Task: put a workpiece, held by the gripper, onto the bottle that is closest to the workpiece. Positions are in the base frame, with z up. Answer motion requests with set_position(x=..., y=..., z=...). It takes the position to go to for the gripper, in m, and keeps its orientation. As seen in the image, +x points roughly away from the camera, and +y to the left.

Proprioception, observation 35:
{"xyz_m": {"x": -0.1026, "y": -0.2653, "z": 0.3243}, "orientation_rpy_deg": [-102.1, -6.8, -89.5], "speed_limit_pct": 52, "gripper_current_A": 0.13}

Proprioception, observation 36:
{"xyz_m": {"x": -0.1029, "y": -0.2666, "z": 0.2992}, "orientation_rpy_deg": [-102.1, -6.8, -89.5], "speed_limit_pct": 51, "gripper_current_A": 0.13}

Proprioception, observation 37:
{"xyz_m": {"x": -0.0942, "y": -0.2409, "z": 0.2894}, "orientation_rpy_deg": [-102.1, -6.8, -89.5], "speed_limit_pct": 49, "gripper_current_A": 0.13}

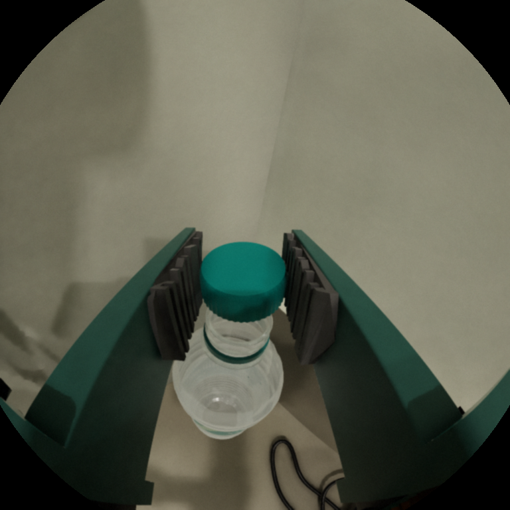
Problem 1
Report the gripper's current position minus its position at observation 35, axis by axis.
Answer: {"x": 0.0084, "y": 0.0244, "z": -0.0349}
